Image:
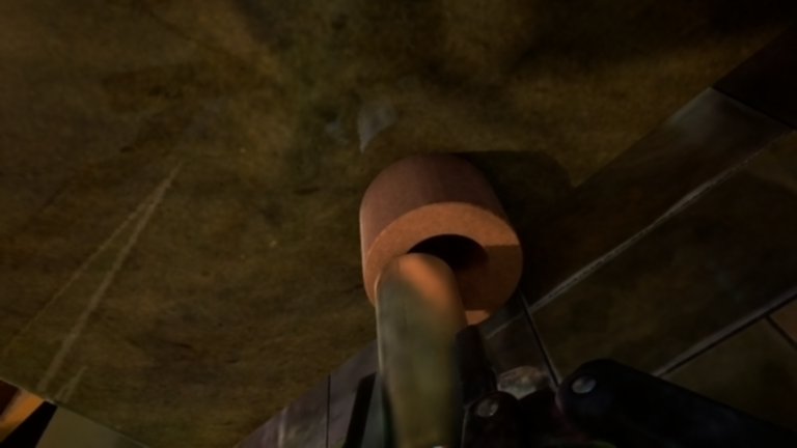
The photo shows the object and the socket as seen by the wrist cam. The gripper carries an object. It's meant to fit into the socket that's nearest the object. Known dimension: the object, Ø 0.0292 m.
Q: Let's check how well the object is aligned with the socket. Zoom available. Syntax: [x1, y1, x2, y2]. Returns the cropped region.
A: [220, 88, 580, 448]
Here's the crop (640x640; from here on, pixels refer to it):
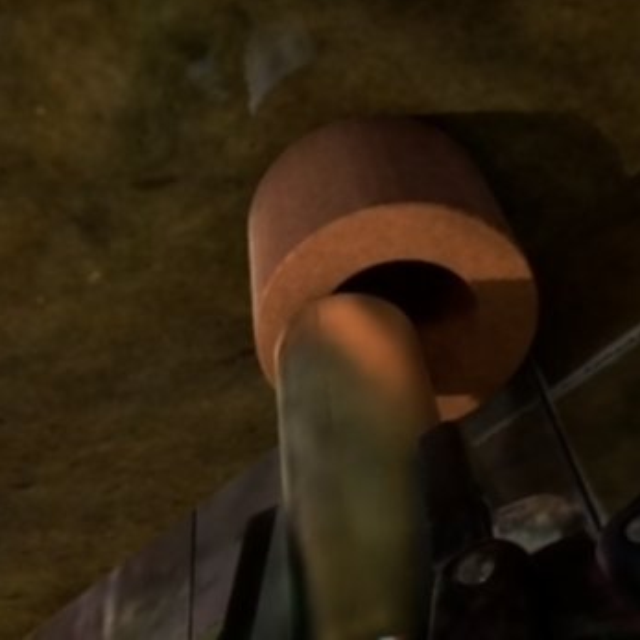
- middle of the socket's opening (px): (398, 329)
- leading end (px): (346, 351)
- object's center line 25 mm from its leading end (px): (360, 435)
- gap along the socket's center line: 1 mm
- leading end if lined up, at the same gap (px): (400, 334)
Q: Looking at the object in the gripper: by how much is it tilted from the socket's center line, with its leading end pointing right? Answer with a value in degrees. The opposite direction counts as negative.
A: 1
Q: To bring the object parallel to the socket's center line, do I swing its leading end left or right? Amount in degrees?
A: 1° left
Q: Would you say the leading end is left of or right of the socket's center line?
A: left
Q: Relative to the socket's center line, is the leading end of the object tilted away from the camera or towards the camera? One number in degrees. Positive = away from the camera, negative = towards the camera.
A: 2
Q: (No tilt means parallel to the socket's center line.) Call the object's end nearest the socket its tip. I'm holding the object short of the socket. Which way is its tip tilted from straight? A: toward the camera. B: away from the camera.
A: B
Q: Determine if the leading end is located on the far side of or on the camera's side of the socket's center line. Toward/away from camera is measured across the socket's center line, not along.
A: far side
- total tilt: 2°
